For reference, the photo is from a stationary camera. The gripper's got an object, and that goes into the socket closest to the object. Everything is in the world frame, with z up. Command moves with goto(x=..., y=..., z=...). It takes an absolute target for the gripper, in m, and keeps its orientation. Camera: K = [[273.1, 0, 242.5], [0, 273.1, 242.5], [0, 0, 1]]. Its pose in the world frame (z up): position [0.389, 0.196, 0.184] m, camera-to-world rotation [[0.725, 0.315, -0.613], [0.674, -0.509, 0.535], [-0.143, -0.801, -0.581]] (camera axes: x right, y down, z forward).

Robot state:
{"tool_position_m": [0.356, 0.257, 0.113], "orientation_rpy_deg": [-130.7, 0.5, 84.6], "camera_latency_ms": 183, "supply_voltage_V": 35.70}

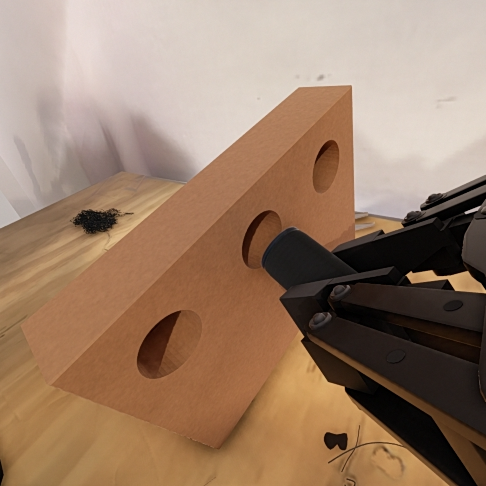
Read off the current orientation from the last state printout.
[-130.7, 0.5, 84.6]
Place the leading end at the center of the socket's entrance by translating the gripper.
goto(x=0.350, y=0.255, z=0.115)
